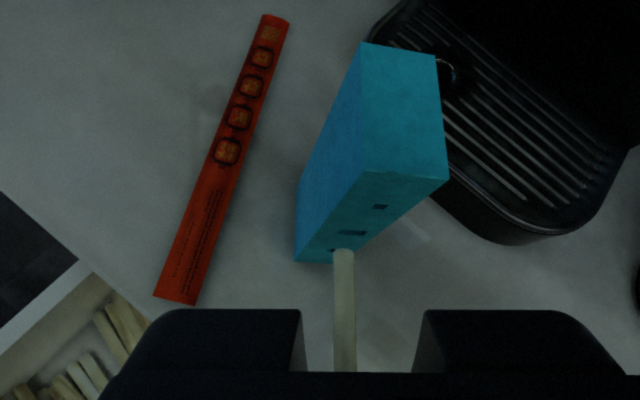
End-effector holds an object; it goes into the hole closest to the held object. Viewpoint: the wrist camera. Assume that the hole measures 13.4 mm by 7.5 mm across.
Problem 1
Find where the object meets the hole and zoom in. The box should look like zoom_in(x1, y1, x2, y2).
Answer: zoom_in(250, 180, 390, 320)
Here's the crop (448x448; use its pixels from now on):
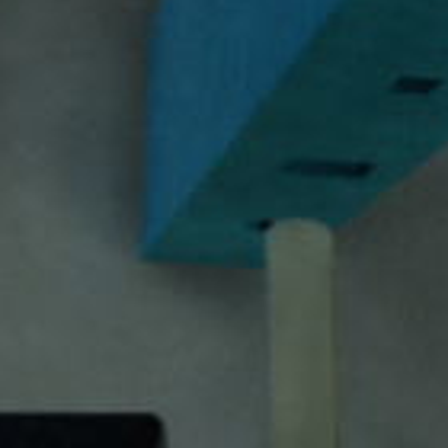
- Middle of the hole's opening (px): (325, 168)
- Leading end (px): (299, 220)
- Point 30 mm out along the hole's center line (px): (329, 378)
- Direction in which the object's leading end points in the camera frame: [0.01, -0.93, 0.37]
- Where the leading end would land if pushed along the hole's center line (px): (298, 154)

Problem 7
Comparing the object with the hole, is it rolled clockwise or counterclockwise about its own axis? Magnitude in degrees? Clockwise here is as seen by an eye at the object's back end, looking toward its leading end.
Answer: Counterclockwise, 5°

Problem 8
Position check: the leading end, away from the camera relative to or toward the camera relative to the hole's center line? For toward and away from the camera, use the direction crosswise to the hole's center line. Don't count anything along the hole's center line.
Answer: Toward
